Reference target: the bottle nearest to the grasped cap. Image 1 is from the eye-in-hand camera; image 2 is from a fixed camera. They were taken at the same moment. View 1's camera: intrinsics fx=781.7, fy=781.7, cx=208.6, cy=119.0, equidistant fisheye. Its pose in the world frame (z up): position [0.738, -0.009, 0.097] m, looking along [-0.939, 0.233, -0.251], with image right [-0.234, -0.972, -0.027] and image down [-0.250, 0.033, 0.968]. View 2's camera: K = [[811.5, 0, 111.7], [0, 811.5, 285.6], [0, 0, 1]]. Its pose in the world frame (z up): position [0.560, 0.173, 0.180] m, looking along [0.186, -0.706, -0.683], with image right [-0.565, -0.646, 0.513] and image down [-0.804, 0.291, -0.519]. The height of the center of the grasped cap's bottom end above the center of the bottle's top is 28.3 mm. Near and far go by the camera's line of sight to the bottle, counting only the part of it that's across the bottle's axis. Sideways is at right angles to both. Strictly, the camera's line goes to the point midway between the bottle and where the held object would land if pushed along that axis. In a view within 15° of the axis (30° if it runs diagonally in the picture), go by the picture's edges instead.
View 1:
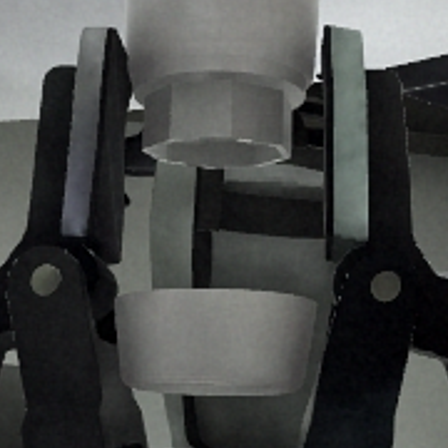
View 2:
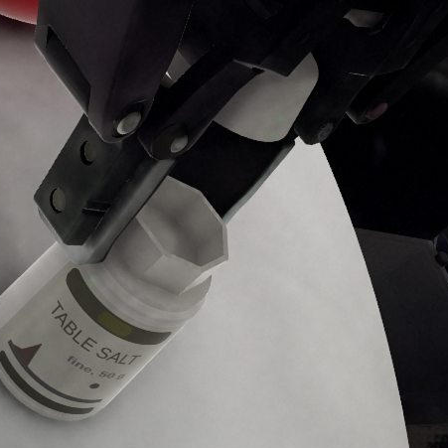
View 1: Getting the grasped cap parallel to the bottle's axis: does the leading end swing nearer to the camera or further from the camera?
nearer
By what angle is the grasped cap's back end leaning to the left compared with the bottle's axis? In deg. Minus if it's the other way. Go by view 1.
0
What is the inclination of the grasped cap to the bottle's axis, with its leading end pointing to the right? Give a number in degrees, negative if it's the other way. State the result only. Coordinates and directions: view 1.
0
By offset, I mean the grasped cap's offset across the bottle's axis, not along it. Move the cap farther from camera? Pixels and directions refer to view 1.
Yes
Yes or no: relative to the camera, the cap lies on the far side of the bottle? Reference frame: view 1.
No
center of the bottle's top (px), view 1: (217,154)
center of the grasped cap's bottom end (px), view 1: (215,305)
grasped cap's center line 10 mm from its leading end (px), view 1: (213,366)
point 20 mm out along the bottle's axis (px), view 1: (214,261)
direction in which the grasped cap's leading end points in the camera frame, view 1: [0.03, -0.93, 0.37]
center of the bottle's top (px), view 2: (182,221)
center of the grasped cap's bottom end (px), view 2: (226,86)
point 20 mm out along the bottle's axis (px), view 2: (235,168)
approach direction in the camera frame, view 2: [-0.51, 0.52, 0.68]
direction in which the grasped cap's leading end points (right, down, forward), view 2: [-0.46, 0.62, 0.64]
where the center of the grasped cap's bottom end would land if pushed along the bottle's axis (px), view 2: (155,167)
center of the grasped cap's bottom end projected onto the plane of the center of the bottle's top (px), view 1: (219,134)
